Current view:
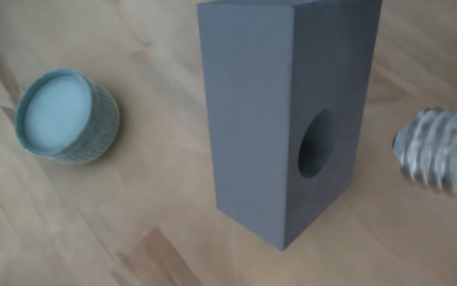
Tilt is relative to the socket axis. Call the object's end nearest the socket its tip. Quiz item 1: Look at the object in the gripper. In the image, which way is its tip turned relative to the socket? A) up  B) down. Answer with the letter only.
B
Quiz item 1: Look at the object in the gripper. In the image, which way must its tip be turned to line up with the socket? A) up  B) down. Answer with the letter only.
A
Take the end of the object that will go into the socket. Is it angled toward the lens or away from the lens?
Away from the lens
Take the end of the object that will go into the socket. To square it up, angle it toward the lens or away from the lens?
Toward the lens
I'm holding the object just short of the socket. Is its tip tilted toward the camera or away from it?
Away from the camera.
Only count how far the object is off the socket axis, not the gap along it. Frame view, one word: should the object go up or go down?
down
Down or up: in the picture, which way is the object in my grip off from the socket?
up
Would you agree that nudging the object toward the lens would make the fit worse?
No
